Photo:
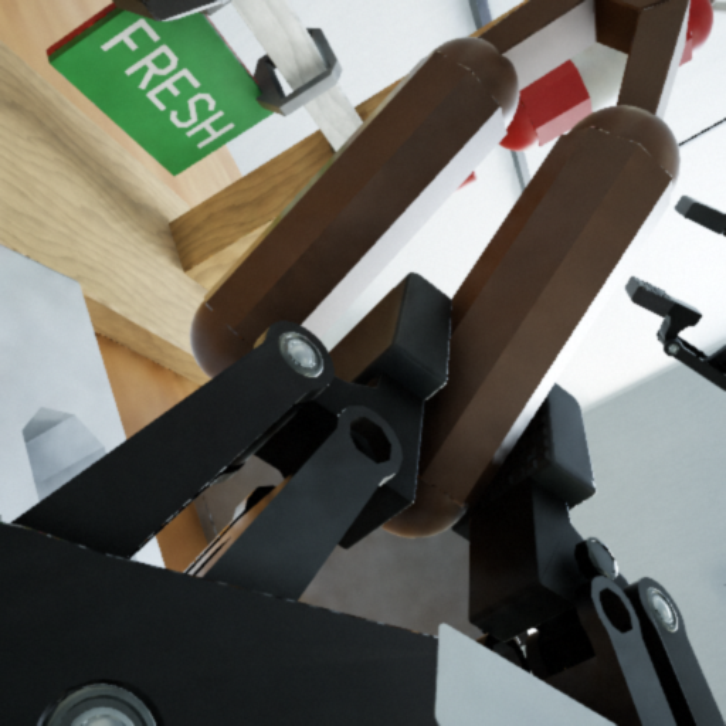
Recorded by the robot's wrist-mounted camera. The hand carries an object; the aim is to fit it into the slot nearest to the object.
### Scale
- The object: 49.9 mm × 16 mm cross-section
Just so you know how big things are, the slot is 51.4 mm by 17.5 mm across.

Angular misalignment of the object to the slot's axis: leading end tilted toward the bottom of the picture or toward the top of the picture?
down
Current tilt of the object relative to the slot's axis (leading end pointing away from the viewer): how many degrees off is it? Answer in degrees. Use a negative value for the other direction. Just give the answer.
-12
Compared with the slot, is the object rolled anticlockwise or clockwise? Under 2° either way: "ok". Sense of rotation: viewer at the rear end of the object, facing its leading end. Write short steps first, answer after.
Across its leading end, its midline runs from (192, 362) to (403, 547)
Matched to the slot, that would run from (188, 360) to (405, 547)
So it's rolled about 3° clockwise
Answer: clockwise
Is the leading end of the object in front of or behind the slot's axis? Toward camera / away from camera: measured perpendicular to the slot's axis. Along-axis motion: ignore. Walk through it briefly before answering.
Leading end at (287, 446), slot at (101, 571)
Gap along the axis ≈ 31.1 mm
Pushed straight in, it lands at (110, 540)
Its miss has a component of 21.4 px away from the viewer
Scale that way ≈ 4.34 px/mm
Offset = 21.4 / 4.34 = 4.9 mm
Answer: behind
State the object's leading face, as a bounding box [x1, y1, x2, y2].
[186, 360, 402, 546]
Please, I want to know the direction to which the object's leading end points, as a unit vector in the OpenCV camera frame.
[-0.62, 0.79, -0.04]
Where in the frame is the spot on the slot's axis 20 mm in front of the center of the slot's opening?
(218, 510)
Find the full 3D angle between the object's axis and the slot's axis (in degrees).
27
